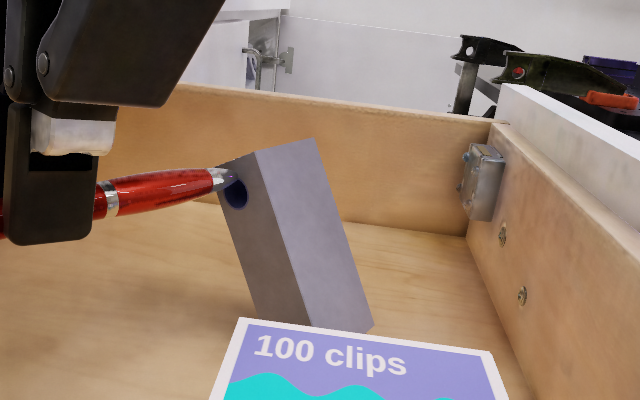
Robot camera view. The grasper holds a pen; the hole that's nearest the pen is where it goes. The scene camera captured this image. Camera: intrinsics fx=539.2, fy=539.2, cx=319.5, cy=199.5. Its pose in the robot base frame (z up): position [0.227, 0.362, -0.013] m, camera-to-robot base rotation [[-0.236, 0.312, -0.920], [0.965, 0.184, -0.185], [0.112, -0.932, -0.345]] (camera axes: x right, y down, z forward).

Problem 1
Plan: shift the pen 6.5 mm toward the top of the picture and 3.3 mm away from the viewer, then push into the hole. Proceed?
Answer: No. That move goes the wrong way. Swing the pen's back end 4° toward the bottom of the picture and 4° toward the viewer, pivoting on its leading end. Shift the pen 6.5 mm toward the bottom of the picture and 3.3 mm away from the viewer. Then slide it straight in.

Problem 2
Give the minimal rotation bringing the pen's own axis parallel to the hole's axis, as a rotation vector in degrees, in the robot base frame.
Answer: [1, 2, 5]

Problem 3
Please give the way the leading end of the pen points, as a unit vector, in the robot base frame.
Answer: [-0.90, 0.44, -0.03]
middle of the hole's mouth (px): x=235, y=193
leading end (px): x=235, y=176
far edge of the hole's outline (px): x=225, y=196
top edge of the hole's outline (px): x=231, y=178
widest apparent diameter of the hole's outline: 31 px
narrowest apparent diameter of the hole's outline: 22 px
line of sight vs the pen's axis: 49°
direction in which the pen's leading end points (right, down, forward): [0.63, -0.17, 0.76]

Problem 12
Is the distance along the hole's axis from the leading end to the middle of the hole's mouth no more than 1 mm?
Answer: yes
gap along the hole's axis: 0.5 mm
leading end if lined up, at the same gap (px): x=234, y=193
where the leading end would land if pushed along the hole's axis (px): x=236, y=175
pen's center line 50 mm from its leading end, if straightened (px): x=127, y=206
